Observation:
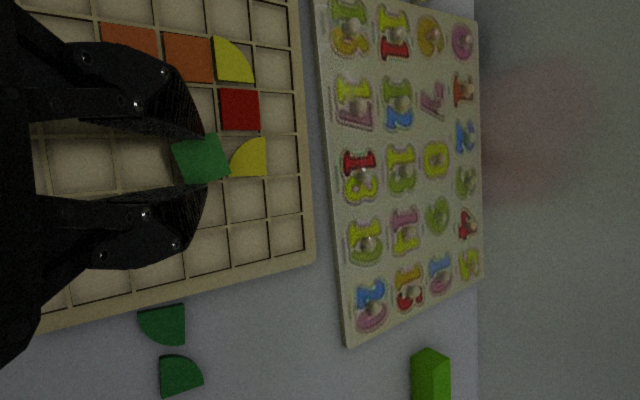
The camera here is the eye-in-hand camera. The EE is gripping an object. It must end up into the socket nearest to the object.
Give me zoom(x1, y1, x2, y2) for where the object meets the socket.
zoom(120, 110, 250, 240)
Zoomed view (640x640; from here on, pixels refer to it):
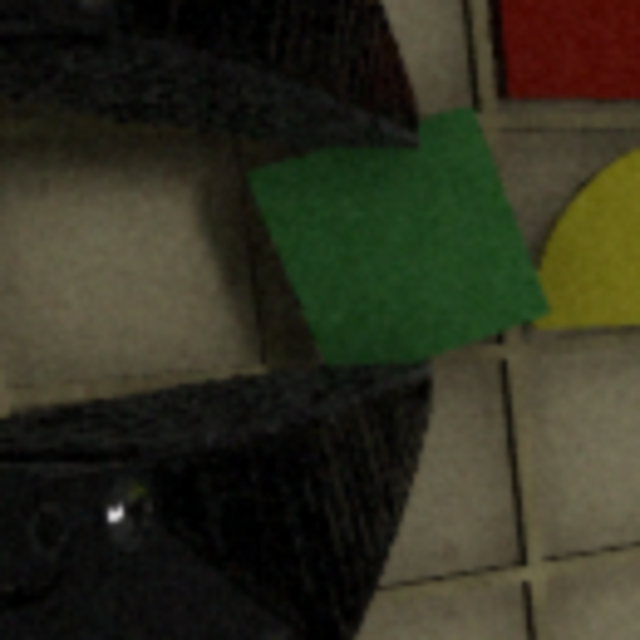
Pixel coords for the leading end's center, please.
(399, 247)
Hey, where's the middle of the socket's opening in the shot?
(387, 243)
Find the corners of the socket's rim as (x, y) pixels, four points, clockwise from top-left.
(256, 132), (484, 128), (506, 344), (283, 364)
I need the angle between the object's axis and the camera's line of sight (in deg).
7
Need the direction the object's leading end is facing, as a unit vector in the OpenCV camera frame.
[-0.44, -0.09, 0.89]
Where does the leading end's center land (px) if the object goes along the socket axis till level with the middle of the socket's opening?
(371, 249)
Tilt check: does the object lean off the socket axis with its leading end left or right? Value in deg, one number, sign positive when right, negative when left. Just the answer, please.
9
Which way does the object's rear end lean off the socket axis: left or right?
Left
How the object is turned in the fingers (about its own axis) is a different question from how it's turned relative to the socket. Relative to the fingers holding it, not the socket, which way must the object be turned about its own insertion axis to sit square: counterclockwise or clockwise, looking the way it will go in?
Clockwise
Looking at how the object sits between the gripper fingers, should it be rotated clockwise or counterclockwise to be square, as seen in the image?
Clockwise
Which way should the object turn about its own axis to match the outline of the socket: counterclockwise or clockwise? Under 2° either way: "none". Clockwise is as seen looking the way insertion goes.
Clockwise
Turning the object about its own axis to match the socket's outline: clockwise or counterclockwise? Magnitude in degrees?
16° clockwise
